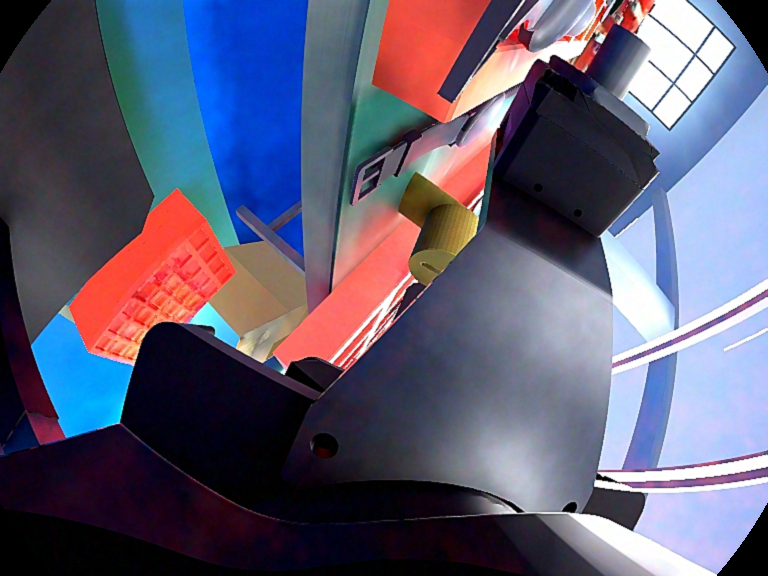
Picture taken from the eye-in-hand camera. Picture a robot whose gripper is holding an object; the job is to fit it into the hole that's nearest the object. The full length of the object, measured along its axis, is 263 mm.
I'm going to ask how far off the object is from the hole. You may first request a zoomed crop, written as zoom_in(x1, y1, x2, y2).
zoom_in(380, 210, 480, 310)
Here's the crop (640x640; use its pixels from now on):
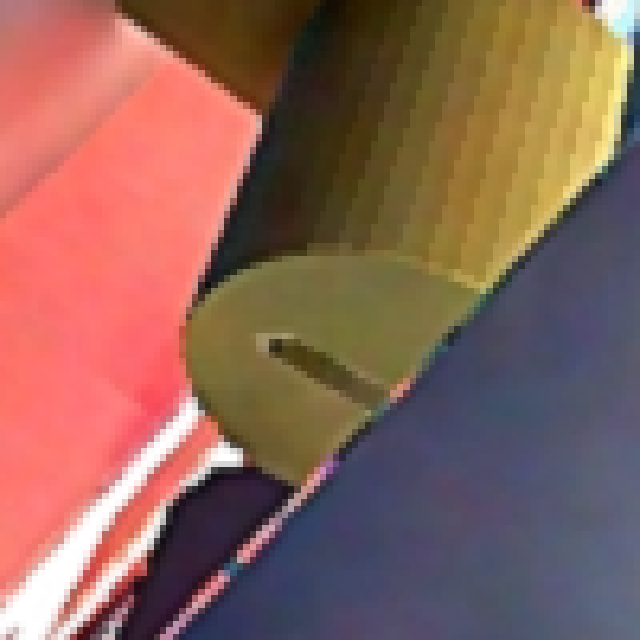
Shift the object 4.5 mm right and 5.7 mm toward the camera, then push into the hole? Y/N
Yes. It's already straight, so go ahead.
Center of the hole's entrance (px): [384, 402]
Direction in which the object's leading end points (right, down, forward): [0.33, -0.79, 0.52]
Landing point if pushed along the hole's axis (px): [322, 423]
